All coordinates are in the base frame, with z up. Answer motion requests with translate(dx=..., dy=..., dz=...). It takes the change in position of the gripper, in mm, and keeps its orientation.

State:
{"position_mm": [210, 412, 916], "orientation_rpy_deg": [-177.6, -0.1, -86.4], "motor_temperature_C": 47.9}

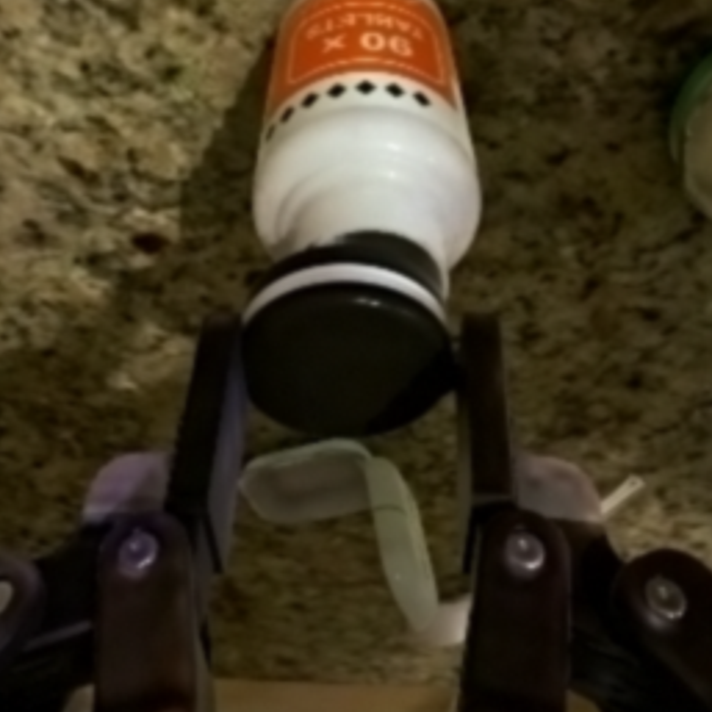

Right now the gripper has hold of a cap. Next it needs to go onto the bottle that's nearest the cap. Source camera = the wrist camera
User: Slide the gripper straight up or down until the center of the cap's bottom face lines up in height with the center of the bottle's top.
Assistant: translate(dx=0, dy=0, dz=-3)

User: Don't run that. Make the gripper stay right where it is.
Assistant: translate(dx=0, dy=0, dz=0)
